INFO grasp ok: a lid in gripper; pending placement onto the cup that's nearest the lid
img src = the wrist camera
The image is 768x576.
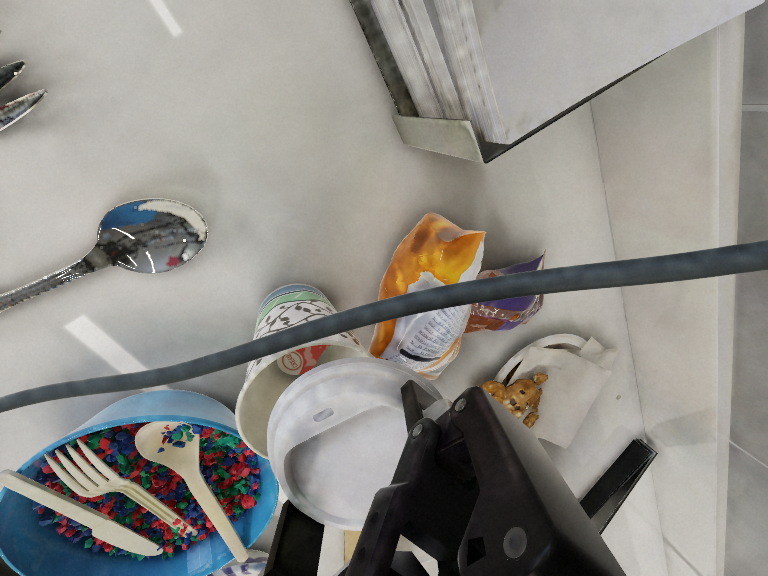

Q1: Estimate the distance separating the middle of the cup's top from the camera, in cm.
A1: 23.7 cm
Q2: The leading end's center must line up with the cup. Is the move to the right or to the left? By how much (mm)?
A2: 17.0 mm left
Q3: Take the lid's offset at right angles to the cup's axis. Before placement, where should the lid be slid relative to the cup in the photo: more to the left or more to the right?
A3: It should be slid more to the left.
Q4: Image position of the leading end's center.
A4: (361, 441)
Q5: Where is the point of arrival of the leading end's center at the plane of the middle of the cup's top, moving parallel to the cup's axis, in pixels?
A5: (343, 389)
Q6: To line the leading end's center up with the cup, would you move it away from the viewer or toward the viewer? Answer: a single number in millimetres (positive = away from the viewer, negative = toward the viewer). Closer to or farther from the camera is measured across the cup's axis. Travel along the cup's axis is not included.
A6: 6.2
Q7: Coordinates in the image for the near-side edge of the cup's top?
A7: (296, 345)
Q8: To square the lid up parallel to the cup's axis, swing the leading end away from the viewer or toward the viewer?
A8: toward
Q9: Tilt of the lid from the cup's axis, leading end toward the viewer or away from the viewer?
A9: away
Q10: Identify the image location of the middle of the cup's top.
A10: (317, 407)
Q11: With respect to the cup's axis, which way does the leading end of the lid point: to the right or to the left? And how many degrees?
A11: 15 degrees right
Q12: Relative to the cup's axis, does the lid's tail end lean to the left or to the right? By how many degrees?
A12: 15 degrees left
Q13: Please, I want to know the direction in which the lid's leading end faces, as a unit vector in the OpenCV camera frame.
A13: [-0.04, -0.30, 0.95]
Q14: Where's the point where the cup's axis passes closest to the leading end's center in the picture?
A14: (330, 462)
